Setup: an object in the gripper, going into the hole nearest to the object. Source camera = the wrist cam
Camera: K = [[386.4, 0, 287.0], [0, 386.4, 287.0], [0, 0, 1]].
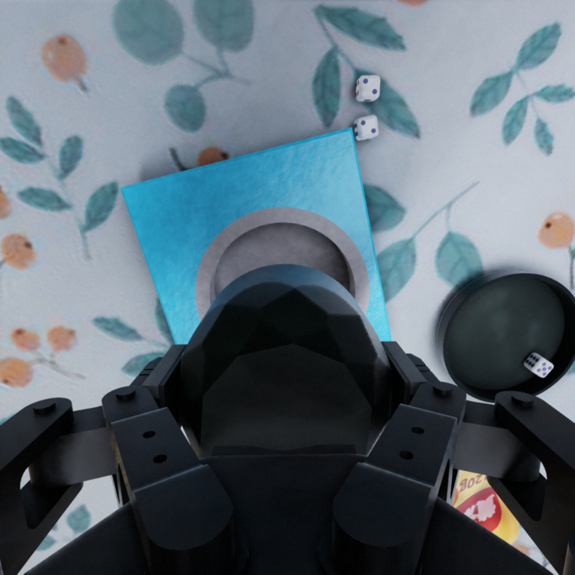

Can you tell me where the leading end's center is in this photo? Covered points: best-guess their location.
(284, 347)

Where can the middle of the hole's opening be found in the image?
(282, 295)

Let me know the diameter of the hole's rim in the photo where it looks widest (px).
146 px

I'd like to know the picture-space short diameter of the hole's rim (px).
139 px

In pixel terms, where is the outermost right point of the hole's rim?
(355, 292)

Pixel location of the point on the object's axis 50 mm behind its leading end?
(285, 399)

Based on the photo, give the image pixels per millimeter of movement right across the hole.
1.9

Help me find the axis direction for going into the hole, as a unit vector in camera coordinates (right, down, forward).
[-0.03, -0.27, 0.96]

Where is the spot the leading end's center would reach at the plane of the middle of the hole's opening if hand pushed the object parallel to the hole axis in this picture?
(283, 320)

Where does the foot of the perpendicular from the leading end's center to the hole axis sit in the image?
(283, 318)

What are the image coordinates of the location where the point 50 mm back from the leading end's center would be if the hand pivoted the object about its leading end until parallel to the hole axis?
(287, 411)

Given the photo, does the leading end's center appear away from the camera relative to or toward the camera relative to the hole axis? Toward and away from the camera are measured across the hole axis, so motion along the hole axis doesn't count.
Away

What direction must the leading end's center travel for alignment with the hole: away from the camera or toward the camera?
Toward

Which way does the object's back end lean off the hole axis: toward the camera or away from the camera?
Toward

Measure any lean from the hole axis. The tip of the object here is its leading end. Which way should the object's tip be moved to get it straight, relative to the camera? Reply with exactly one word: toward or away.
toward

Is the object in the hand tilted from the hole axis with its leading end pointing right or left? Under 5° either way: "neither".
neither
